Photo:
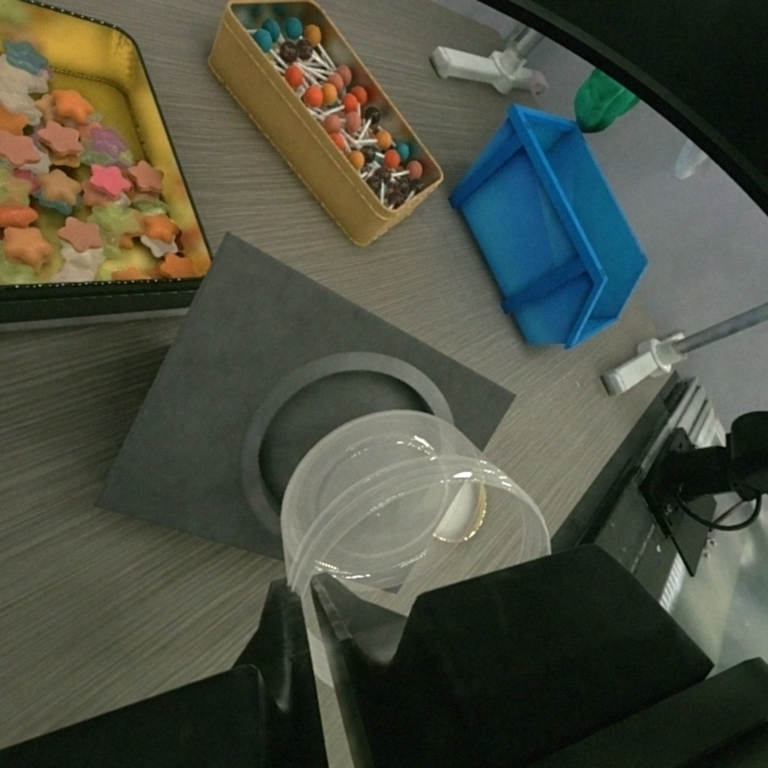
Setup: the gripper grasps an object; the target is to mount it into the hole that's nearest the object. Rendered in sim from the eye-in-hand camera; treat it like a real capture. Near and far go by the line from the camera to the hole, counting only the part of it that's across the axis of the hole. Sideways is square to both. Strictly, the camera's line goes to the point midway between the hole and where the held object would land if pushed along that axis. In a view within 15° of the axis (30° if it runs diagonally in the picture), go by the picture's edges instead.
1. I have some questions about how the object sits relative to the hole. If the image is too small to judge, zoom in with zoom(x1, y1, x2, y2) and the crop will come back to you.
zoom(160, 270, 530, 640)
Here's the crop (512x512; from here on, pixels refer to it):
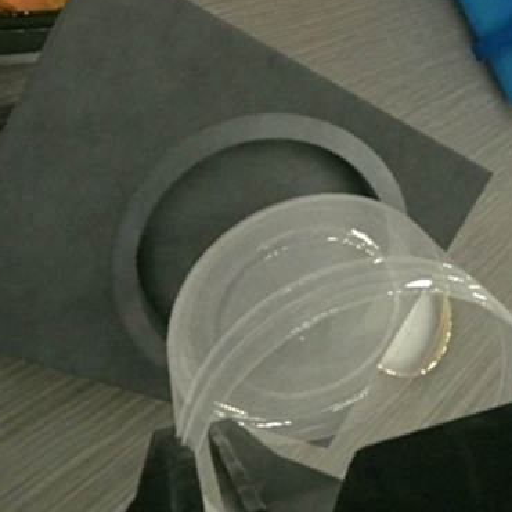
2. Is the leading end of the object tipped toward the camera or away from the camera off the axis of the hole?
toward
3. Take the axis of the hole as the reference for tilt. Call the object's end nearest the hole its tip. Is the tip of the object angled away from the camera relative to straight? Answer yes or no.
no
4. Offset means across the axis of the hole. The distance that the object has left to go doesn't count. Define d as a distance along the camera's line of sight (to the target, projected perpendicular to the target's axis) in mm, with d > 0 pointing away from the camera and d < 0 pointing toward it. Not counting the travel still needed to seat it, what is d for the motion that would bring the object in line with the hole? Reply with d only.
-9
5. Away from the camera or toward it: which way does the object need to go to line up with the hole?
toward
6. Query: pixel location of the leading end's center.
(308, 314)
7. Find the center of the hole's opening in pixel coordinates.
(269, 263)
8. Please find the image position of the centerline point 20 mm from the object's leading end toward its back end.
(330, 358)
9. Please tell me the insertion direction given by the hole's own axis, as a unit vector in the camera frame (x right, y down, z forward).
[-0.26, -0.27, 0.93]
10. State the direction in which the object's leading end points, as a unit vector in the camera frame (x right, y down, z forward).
[-0.29, -0.34, 0.89]
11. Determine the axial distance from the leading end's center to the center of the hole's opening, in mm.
22 mm
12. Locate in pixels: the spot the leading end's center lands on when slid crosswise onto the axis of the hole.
(284, 296)
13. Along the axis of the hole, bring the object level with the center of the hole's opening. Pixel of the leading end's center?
(291, 279)
